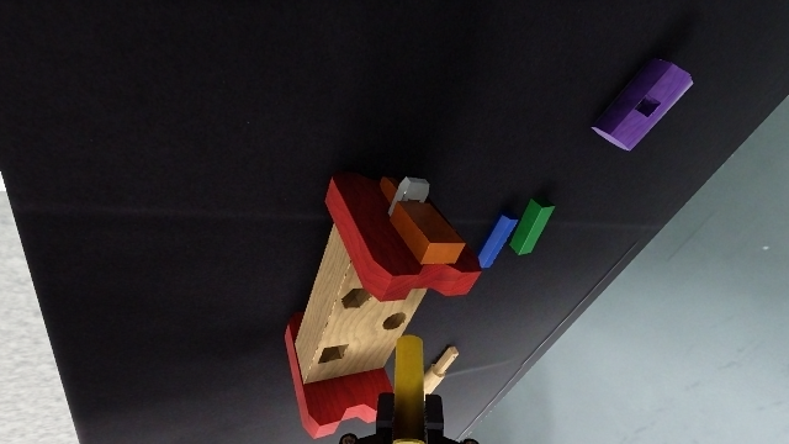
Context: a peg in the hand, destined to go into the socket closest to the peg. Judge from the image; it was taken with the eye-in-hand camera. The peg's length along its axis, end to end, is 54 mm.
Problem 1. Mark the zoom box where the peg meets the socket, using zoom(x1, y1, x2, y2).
zoom(340, 254, 530, 444)
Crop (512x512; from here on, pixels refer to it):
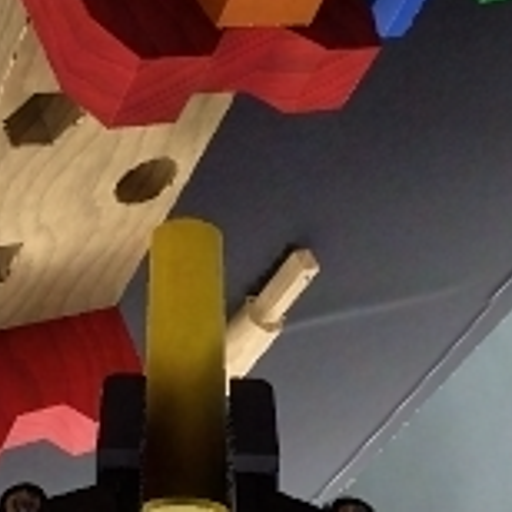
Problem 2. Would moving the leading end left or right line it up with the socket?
Left
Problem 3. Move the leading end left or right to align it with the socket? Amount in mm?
Left, 2.8 mm
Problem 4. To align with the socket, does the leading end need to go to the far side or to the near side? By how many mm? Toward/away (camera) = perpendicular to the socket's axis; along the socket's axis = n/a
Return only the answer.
Far side, 1.3 mm
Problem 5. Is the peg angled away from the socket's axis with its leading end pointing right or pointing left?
Right
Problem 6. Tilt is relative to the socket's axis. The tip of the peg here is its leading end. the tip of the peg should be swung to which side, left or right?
left
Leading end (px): (186, 233)
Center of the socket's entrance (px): (147, 181)
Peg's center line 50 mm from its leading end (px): (184, 492)
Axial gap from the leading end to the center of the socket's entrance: 16.4 mm
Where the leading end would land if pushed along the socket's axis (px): (156, 173)
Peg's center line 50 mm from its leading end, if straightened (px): (302, 466)
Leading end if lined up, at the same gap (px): (176, 241)
